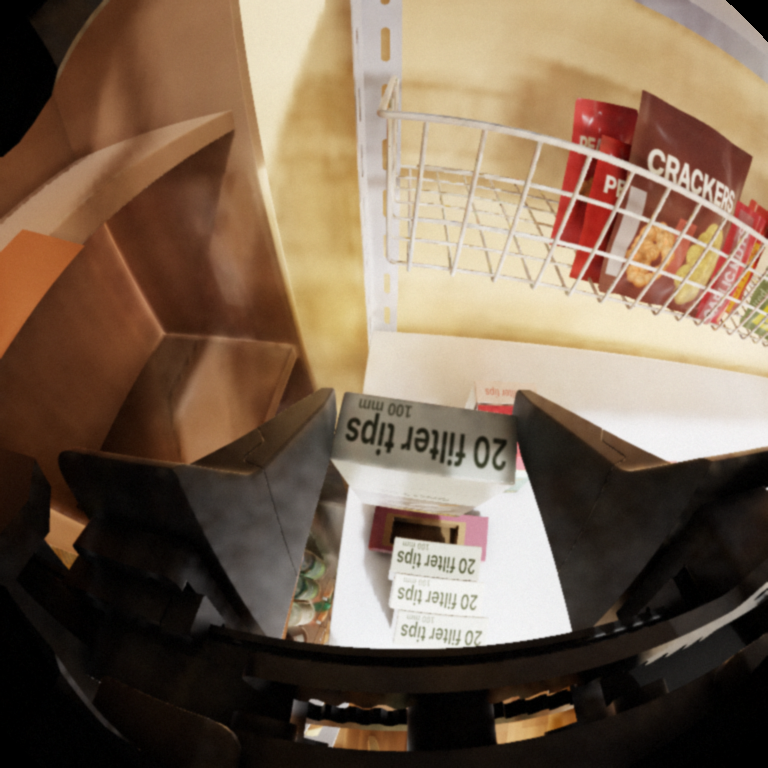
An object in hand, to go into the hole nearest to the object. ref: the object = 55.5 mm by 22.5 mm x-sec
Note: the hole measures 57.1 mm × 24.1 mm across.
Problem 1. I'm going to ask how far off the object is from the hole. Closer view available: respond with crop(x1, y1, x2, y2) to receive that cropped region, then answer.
crop(250, 260, 540, 550)
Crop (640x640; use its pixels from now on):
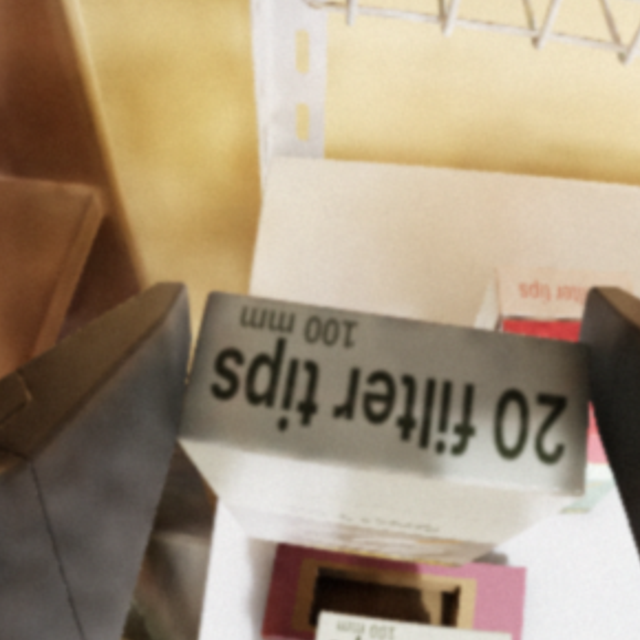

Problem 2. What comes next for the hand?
Tilt the object's tail end 8° up in the image, pivoting on its lower end. Shift the object 17.4 mm right and 4.7 mm down in the image. Then guide it straight in.

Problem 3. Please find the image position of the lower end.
(359, 511)

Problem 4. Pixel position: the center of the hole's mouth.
(385, 605)

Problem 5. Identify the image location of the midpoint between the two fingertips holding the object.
(383, 318)

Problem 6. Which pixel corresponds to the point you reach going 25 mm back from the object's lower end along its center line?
(364, 493)

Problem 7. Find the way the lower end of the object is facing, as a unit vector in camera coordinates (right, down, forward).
[0.03, 0.45, 0.89]

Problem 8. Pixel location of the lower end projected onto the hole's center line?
(428, 526)

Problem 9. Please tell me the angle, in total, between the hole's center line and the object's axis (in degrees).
8
